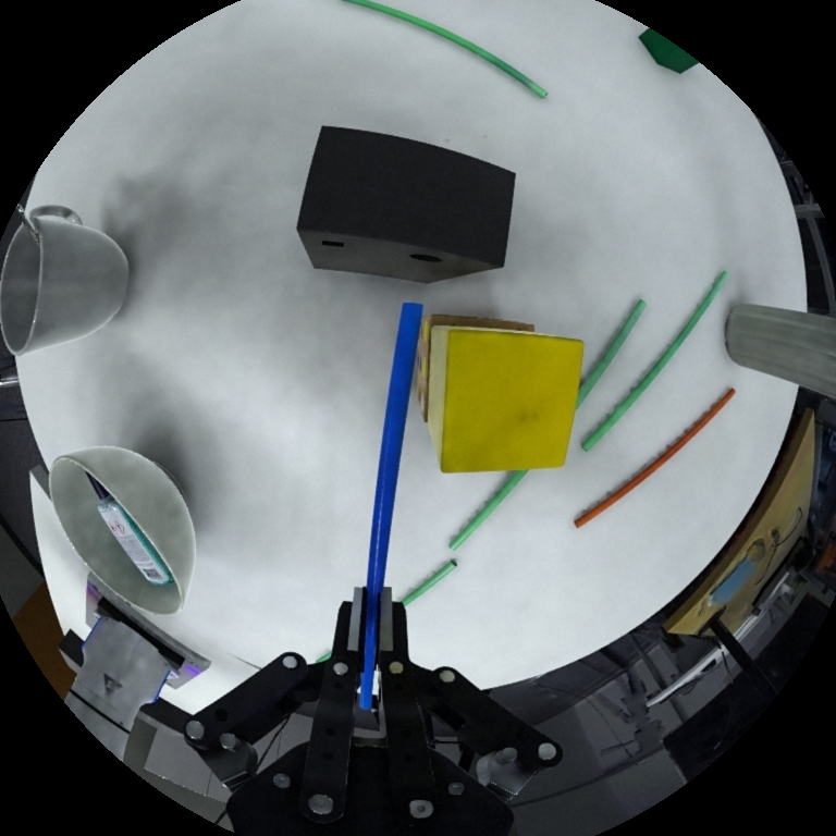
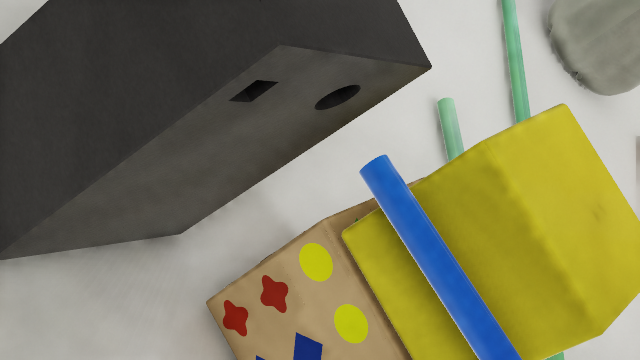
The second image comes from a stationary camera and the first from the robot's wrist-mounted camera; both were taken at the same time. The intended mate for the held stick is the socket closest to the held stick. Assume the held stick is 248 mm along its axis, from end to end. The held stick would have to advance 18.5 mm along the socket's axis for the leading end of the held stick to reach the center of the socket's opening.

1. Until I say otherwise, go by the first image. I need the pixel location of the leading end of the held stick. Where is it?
[413, 304]

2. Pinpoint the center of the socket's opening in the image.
[426, 258]

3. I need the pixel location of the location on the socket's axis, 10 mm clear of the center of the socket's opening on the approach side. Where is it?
[422, 283]

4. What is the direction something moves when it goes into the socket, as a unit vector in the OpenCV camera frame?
[0.15, -0.94, -0.30]

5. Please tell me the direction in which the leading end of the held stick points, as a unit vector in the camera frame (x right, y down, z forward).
[0.14, -0.98, -0.16]

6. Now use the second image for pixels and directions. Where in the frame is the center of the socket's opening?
[337, 97]

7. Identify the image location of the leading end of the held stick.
[372, 163]

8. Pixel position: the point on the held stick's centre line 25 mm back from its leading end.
[432, 254]

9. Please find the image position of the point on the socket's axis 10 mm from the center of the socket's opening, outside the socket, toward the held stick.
[356, 134]

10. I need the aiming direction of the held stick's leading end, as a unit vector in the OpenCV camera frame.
[-0.51, -0.81, 0.29]

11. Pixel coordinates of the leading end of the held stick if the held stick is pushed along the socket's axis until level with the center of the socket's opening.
[337, 93]

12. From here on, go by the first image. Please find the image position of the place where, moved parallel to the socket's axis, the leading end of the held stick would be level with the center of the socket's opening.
[420, 256]

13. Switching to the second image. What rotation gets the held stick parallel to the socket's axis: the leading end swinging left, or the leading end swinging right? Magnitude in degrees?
6.5° right

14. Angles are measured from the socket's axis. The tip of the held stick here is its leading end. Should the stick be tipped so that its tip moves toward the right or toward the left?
Its tip should move toward the right.

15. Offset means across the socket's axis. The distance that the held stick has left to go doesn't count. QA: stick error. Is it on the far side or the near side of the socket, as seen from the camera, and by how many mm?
Near side, 3.1 mm

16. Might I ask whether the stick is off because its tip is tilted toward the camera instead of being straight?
No

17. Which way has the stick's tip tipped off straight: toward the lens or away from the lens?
Away from the lens, by 4.8°.

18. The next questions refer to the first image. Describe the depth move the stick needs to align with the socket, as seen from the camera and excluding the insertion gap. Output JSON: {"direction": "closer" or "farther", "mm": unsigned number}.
{"direction": "farther", "mm": 2.1}

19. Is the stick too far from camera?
No
